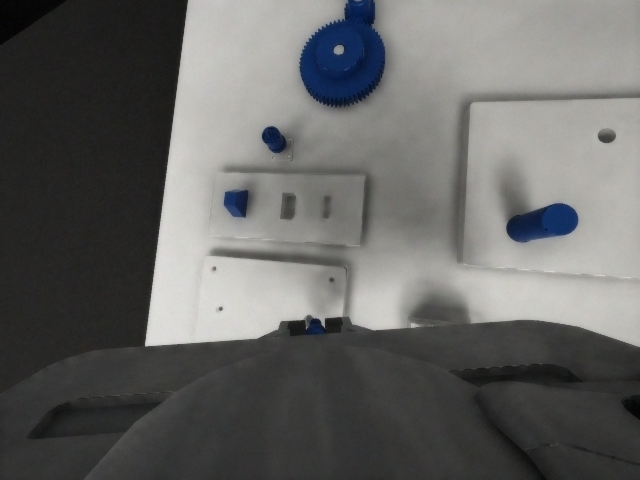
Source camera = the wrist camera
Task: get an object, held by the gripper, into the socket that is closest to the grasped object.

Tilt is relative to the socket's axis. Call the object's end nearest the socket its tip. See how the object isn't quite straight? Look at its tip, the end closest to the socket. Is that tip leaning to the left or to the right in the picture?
Left
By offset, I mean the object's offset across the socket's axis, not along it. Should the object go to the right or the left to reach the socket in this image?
The left
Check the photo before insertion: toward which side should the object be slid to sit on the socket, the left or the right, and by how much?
The left, 6.7 mm
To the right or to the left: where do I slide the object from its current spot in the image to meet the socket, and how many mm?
To the left, 6.7 mm
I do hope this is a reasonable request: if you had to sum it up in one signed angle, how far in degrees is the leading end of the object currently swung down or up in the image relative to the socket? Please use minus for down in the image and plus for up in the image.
+4°
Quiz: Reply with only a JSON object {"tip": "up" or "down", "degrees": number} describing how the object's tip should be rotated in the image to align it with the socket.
{"tip": "down", "degrees": 4}
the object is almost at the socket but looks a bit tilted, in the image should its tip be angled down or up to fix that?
its tip should be angled down.
